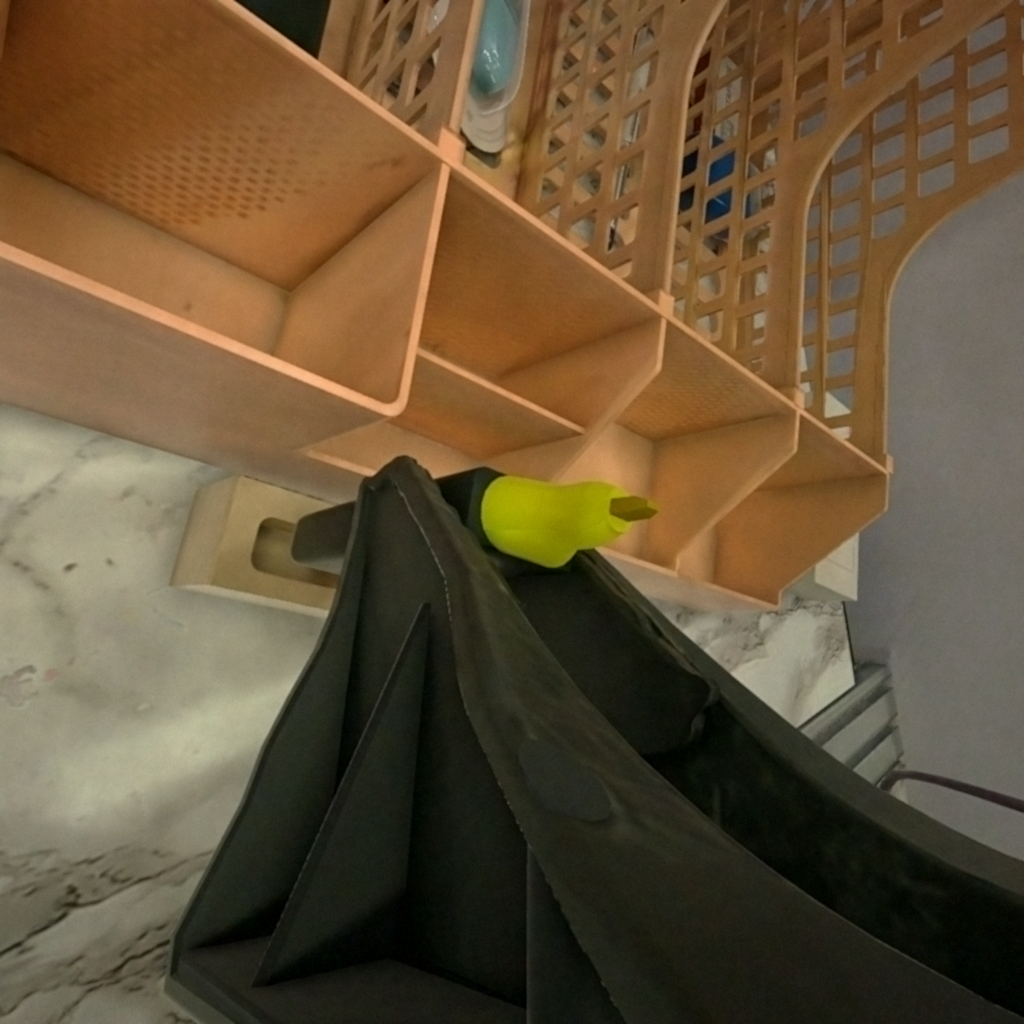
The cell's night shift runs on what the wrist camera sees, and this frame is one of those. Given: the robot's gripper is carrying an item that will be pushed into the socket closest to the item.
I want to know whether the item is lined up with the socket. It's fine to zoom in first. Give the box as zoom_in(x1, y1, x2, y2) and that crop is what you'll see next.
zoom_in(60, 320, 520, 780)
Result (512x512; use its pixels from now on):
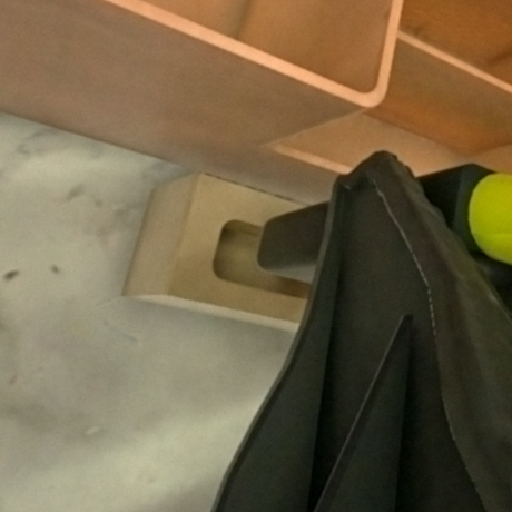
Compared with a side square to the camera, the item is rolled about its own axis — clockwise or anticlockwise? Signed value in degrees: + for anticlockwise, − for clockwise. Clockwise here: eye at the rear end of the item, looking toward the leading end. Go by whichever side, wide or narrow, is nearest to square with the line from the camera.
-22
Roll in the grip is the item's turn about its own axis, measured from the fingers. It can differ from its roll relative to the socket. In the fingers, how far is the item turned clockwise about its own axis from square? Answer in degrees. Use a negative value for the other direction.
1
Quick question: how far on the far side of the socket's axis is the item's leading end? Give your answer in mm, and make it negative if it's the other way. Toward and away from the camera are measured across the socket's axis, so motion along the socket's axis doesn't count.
2.7
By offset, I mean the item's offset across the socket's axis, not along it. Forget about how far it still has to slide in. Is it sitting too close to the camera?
No
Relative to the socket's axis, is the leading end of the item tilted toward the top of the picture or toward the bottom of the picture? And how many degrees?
down, 1 degree
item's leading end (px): (306, 255)
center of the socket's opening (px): (272, 260)
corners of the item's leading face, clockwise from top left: (262, 215), (357, 244), (347, 293), (249, 268)
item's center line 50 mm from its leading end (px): (434, 238)
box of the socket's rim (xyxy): [208, 215, 330, 302]
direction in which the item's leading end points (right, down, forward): [-0.65, 0.11, 0.75]
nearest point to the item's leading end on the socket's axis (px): (295, 258)
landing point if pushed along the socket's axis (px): (283, 258)
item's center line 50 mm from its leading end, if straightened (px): (435, 241)
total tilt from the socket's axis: 1 degree
